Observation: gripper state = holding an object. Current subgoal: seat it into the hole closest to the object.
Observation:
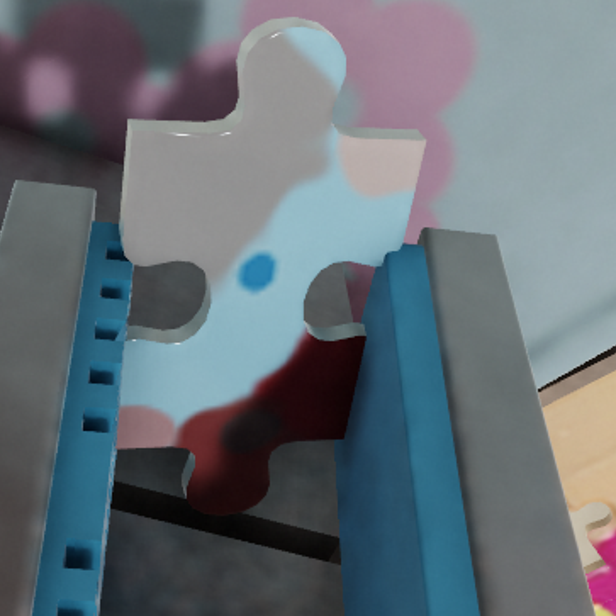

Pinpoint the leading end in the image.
(221,508)
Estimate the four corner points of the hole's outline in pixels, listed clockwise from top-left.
(104,478), (342,538), (346,566), (102,506)
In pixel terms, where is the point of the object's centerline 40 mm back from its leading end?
(294,49)
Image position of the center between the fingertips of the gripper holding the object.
(242,323)
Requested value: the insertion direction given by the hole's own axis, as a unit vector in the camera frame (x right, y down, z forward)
[-0.37, 0.76, 0.53]
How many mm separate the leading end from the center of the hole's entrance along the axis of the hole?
3 mm
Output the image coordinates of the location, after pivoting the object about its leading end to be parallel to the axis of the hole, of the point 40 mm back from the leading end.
(433,91)
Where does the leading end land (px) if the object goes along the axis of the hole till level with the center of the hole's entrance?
(208,533)
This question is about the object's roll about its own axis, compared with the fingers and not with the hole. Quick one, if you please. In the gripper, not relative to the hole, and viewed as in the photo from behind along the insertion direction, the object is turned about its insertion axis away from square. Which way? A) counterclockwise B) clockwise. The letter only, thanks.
A
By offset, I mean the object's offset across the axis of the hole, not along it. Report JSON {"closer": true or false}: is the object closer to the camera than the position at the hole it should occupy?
{"closer": true}
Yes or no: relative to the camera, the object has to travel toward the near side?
No
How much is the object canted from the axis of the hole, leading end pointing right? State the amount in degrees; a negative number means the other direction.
14
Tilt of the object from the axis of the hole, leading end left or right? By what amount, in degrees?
Right, 14°
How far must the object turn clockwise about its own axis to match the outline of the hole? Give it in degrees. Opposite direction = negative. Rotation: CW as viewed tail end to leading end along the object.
10
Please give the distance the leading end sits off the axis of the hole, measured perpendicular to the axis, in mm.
3 mm
